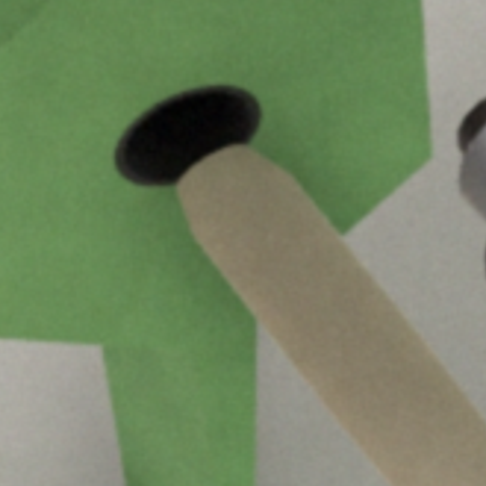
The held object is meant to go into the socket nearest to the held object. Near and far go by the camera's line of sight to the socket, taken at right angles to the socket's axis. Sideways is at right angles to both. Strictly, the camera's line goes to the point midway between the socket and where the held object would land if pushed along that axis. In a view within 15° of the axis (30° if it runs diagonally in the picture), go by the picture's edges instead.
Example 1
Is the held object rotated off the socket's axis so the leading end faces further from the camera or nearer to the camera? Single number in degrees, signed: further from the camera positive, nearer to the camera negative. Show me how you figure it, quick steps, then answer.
Leading end at [207, 162]
30 mm back along its center line: [386, 388]
If it were straight, that would be at [346, 353]
The difference has a component of 62.7 px further from the camera
At about 7.1 px/mm, that's 62.7 / 7.1 = 8.8 mm
Its tail end leans asin(8.8 / 30) = 17° that way, so its leading end points nearer to the camera
Answer: -17

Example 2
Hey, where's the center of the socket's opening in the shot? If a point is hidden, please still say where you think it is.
[188, 136]

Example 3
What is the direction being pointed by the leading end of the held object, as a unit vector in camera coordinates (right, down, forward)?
[-0.54, -0.71, 0.45]

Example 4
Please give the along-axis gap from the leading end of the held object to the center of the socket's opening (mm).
3.9 mm

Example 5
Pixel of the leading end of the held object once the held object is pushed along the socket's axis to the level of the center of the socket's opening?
[190, 138]
